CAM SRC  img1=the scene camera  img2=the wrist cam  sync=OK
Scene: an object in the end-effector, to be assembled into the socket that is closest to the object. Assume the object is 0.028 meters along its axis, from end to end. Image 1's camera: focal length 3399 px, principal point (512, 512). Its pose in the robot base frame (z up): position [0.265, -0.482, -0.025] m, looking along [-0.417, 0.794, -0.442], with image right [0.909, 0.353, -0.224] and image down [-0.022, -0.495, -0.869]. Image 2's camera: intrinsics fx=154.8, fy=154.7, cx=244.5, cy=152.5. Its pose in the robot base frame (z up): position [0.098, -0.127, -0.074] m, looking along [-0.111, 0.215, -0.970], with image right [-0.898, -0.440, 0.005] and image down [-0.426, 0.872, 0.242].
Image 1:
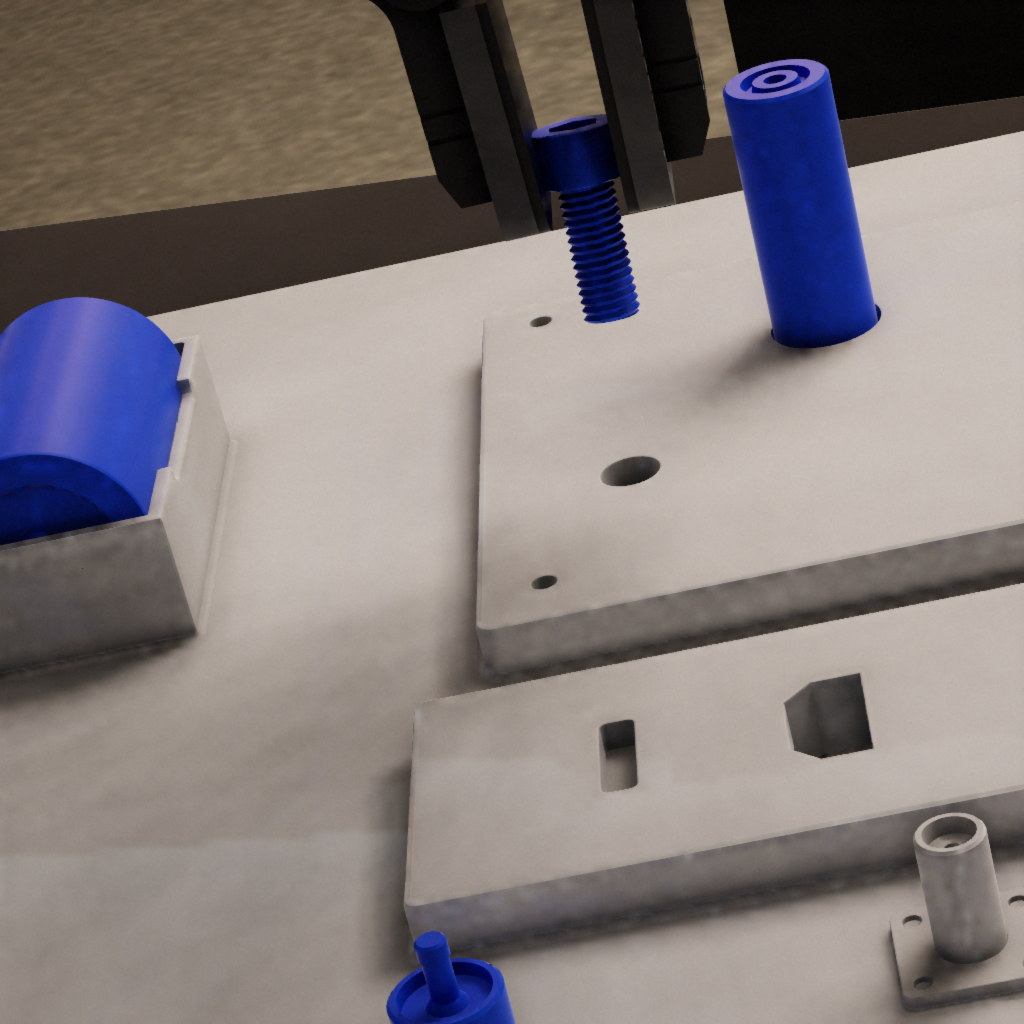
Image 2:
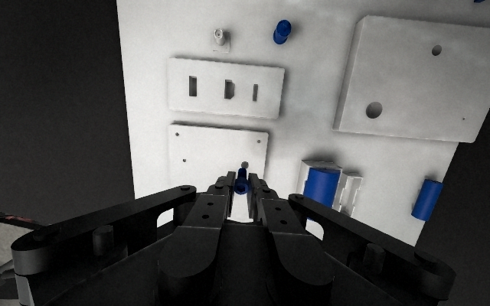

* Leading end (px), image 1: (612, 315)
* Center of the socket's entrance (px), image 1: (629, 470)
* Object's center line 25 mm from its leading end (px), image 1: (576, 146)
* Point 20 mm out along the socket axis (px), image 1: (601, 349)
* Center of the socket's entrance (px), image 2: (245, 165)
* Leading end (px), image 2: (242, 170)
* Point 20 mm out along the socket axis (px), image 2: (245, 171)
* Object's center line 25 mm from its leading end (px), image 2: (241, 186)
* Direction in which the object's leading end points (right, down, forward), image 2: [0.02, -0.42, 0.91]
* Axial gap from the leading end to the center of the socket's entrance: 25.9 mm
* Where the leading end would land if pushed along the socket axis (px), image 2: (242, 162)
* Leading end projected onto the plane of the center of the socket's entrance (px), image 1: (650, 474)
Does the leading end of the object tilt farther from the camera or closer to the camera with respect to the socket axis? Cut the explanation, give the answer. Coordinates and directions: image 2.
Closer
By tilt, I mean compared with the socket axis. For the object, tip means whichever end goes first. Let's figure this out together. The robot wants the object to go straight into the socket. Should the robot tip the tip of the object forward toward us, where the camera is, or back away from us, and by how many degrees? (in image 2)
Back away from us, 11 degrees.
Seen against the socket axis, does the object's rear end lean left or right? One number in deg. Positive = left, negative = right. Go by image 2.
1
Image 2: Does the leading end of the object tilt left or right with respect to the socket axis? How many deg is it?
Right, 1°
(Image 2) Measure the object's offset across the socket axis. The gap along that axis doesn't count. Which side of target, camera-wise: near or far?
Near.
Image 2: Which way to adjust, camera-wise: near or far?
Far.
